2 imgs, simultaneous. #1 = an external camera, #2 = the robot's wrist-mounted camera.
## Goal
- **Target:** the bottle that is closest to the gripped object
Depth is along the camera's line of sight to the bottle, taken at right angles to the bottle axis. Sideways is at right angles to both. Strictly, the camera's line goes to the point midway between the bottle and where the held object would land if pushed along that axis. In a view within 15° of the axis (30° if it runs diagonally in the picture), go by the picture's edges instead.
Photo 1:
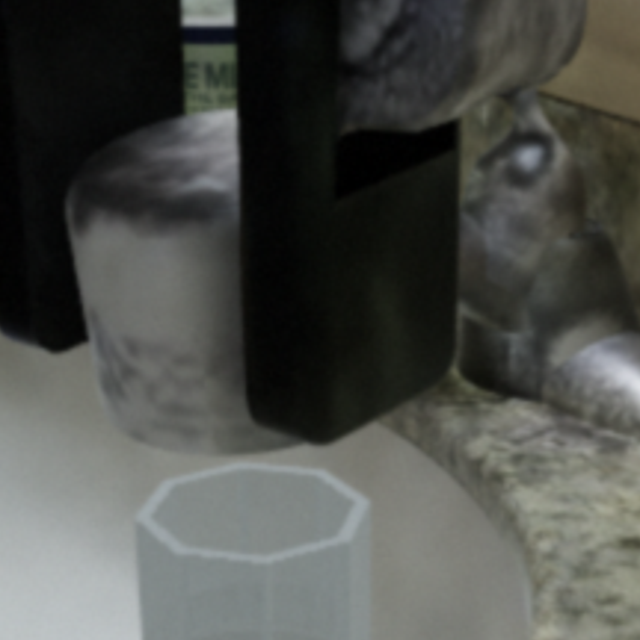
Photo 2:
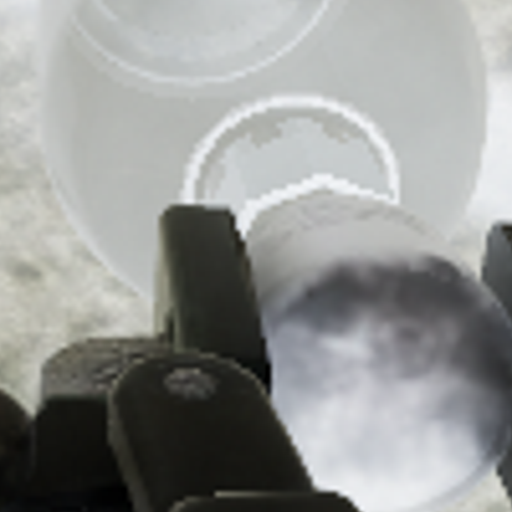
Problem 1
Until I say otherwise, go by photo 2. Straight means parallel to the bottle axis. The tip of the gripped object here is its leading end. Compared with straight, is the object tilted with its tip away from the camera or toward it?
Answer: It's tilted with its tip away from the camera.
